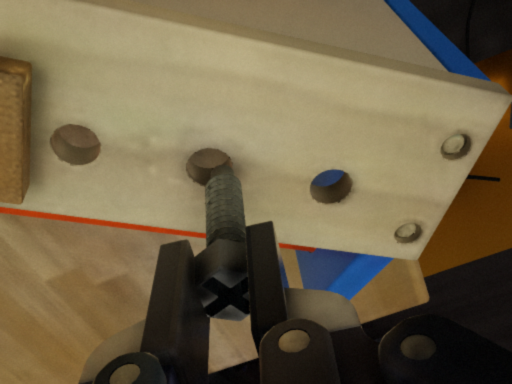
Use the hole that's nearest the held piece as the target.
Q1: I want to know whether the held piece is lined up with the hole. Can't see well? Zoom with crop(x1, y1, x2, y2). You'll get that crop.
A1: crop(140, 110, 290, 260)
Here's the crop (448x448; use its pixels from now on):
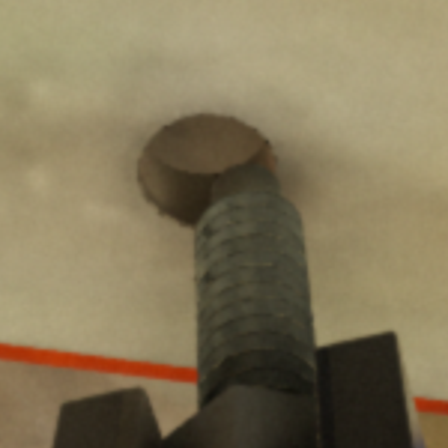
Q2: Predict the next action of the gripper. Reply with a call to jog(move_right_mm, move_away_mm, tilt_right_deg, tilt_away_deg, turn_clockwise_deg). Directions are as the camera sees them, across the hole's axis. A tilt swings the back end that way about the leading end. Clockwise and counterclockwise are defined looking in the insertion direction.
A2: jog(-3.9, -2.1, 1, 1, 0)
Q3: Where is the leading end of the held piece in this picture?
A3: (246, 189)
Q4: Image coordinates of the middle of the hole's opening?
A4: (208, 173)
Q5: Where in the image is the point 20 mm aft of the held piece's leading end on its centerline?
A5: (254, 309)
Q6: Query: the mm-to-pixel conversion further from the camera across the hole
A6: 7.9
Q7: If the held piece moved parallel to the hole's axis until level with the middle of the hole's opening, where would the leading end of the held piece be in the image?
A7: (246, 187)
